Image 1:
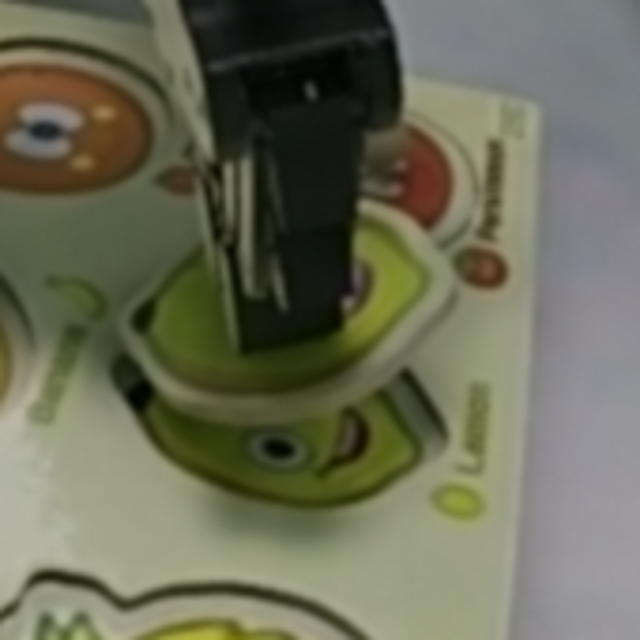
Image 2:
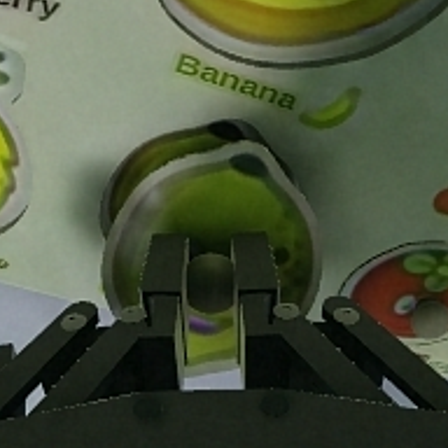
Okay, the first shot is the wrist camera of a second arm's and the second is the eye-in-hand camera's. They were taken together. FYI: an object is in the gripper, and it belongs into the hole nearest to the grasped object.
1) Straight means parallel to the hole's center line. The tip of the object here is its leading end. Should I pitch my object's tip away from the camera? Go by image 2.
No.

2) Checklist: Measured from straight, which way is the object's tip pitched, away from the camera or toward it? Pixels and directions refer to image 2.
The tip is pitched 25° away from the camera.

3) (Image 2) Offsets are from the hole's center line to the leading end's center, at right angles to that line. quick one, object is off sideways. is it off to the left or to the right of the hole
to the right

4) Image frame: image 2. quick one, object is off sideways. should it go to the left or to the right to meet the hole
to the left
